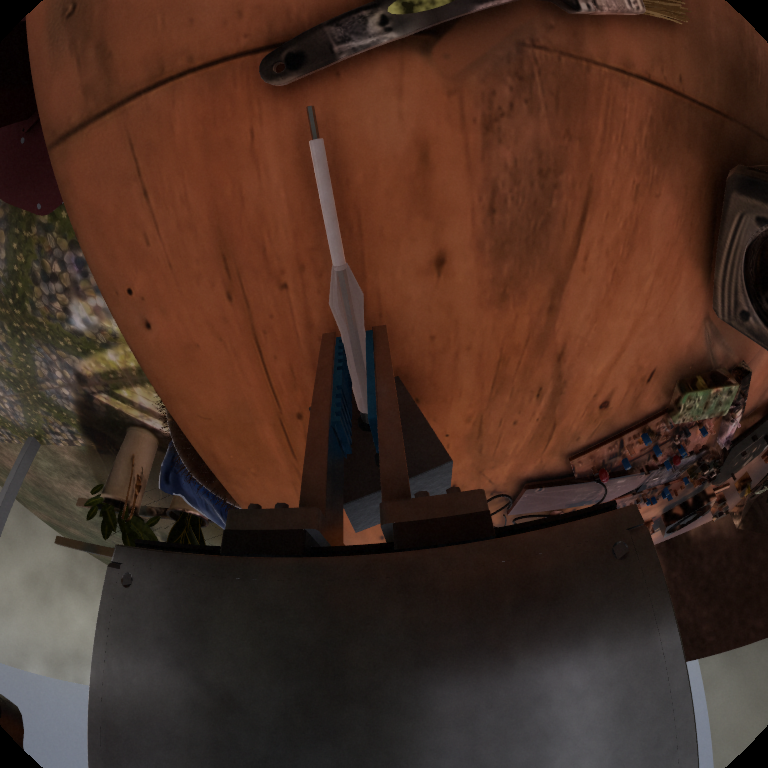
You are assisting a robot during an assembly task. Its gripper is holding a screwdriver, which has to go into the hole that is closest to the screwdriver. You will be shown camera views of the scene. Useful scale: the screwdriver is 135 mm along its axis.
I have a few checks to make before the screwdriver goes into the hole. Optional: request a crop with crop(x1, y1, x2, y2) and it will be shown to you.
crop(320, 350, 420, 450)
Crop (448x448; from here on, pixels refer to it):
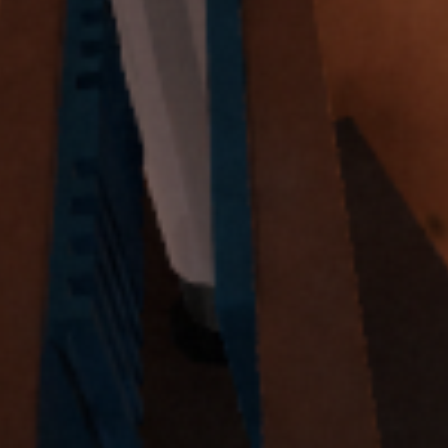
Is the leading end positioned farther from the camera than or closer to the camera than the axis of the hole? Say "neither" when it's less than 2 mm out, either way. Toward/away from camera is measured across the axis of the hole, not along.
neither
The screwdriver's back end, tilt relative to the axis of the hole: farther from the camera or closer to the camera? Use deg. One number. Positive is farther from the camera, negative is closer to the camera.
6
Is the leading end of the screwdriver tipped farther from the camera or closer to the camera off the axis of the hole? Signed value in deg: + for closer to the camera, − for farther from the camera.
6
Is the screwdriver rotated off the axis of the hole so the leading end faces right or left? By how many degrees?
0 deg
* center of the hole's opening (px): [225, 318]
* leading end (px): [228, 304]
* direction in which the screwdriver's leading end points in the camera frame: [0.13, 0.78, 0.62]
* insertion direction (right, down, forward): [0.11, 0.71, 0.70]
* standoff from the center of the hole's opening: 2.8 mm
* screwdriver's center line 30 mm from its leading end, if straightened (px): [185, 99]
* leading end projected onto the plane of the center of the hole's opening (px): [231, 320]
